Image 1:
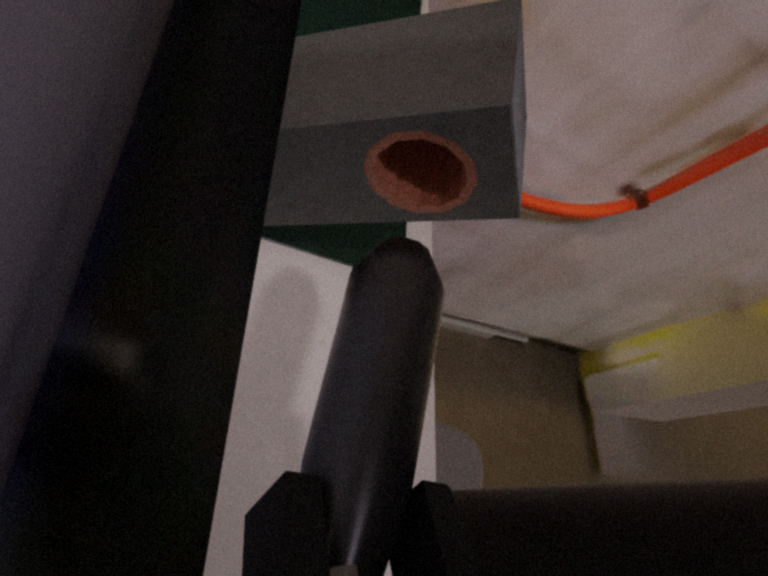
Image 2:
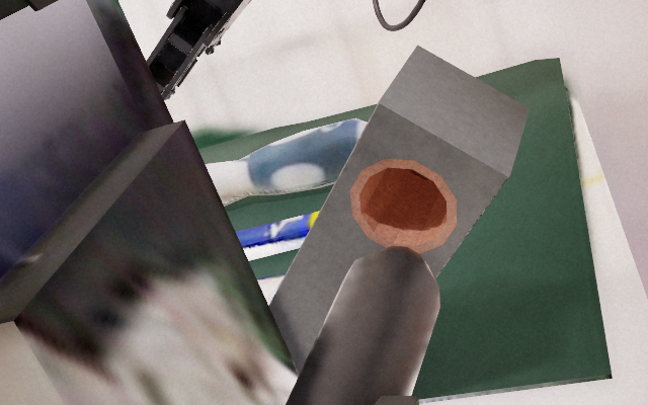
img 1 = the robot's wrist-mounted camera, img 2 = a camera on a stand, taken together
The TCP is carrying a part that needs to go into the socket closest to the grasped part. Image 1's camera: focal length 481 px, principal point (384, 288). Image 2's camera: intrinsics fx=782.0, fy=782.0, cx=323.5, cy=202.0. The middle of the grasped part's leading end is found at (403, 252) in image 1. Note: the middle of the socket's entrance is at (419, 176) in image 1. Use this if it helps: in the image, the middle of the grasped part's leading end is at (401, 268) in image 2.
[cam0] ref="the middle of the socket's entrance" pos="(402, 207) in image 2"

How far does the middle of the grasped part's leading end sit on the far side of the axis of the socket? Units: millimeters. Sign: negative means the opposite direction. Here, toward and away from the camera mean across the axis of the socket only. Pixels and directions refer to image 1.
7.1

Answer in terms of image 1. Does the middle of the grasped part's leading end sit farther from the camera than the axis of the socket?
Yes

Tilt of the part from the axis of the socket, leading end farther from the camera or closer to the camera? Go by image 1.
Closer

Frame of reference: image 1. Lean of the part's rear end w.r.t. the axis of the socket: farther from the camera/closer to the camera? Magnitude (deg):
Farther, 2°
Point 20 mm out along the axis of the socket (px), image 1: (406, 236)
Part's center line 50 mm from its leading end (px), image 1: (360, 455)
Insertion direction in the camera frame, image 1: [0.19, -0.84, 0.50]
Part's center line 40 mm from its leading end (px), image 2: (357, 380)
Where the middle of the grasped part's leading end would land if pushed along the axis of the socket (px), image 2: (419, 226)
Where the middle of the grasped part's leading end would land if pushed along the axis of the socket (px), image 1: (416, 194)
